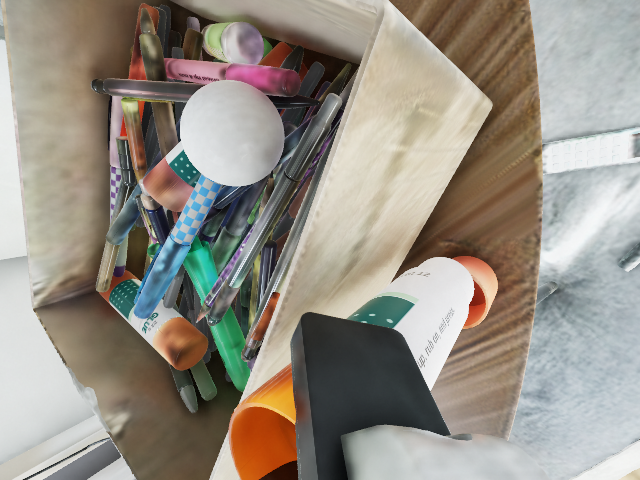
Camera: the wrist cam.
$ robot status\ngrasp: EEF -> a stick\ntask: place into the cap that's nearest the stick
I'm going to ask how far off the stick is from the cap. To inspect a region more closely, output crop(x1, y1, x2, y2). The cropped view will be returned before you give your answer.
crop(380, 180, 530, 330)
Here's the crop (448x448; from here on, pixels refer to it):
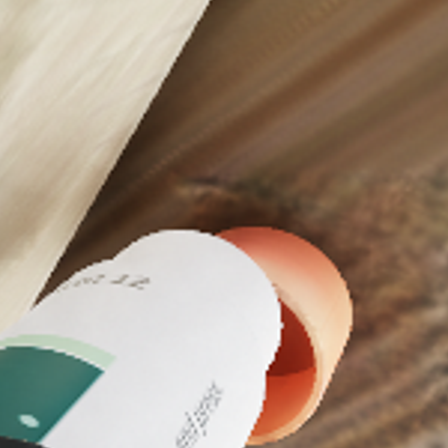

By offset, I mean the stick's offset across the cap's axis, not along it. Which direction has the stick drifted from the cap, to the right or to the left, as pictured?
It has drifted to the left.

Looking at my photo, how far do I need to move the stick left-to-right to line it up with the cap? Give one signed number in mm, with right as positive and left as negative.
+4 mm

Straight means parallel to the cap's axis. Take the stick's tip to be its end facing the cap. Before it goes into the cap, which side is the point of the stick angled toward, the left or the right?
It's angled toward the left.

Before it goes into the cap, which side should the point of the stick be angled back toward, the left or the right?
It should be angled back toward the right.

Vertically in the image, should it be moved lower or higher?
Lower

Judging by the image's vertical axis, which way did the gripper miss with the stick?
Up

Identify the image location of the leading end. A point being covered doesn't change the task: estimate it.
x=186, y=314

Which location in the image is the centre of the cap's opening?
x=221, y=356

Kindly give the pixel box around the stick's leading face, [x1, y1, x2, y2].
[101, 230, 281, 396]

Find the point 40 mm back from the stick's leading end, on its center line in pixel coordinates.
x=85, y=436

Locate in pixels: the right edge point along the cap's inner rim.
x=316, y=378

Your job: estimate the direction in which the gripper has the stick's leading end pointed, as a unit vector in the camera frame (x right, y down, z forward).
[0.57, -0.20, 0.80]

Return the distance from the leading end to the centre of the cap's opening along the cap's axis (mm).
6 mm

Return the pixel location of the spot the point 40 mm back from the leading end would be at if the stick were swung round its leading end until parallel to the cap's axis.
x=74, y=433

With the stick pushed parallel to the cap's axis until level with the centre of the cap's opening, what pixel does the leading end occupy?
x=199, y=300

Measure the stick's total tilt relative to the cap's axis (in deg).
1.6°
